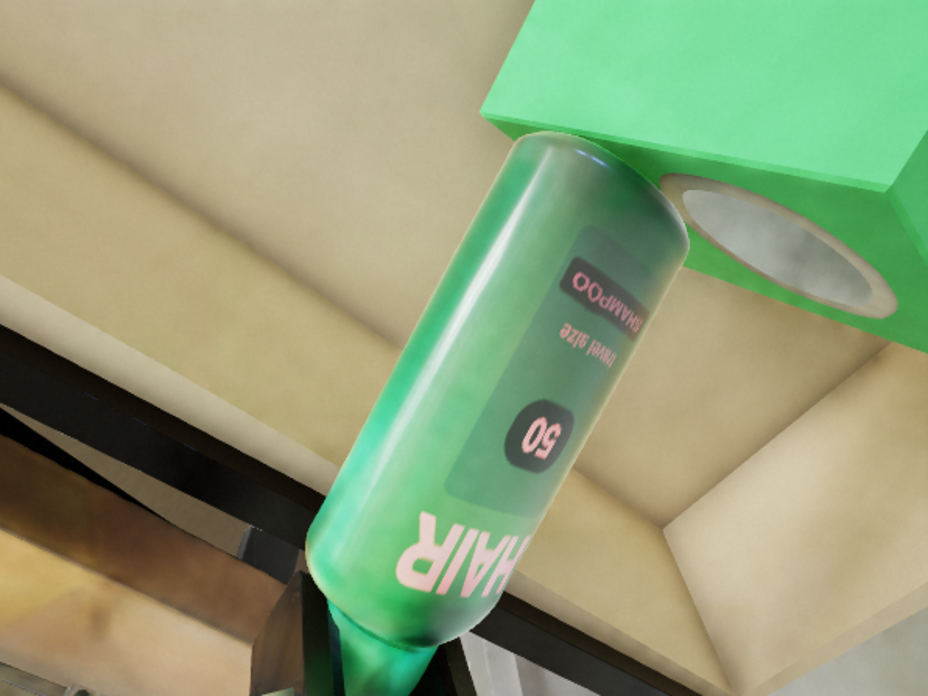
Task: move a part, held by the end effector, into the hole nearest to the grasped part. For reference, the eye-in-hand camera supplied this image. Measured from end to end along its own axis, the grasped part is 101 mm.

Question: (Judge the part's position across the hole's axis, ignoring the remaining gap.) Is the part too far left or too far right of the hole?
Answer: left

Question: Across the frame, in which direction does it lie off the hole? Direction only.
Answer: left

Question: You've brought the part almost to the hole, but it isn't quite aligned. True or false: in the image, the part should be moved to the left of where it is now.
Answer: False

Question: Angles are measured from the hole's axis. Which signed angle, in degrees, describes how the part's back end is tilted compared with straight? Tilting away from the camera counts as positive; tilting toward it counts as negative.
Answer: -5°

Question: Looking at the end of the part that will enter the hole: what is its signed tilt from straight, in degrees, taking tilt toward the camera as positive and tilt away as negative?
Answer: -5°

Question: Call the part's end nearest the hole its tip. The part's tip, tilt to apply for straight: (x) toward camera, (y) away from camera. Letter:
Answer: x

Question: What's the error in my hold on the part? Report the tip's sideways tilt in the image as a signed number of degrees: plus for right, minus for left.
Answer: -2°

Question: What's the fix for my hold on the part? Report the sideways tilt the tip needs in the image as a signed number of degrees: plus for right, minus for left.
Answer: 2°
